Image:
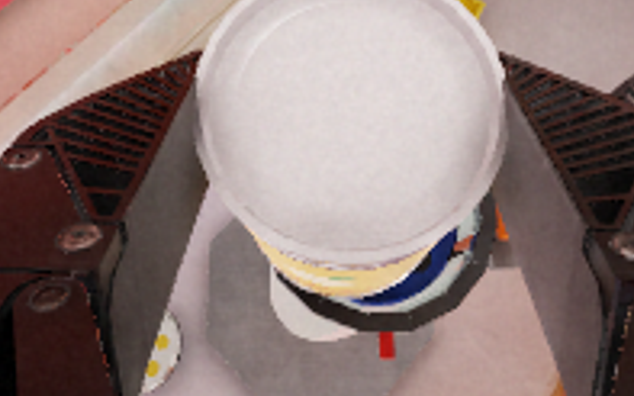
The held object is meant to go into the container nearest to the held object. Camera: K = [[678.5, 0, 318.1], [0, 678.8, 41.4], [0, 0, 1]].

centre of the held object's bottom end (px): [343, 196]
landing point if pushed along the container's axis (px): [342, 198]
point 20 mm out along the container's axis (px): [388, 187]
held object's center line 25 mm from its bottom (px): [344, 178]
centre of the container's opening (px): [378, 201]
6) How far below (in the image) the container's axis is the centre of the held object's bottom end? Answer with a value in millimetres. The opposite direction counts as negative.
-1
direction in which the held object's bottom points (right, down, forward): [0.02, 0.41, 0.91]
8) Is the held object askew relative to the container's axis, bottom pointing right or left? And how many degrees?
4.9° right
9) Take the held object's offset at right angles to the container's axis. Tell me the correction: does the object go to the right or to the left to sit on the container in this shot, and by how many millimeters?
To the right, 12 millimeters
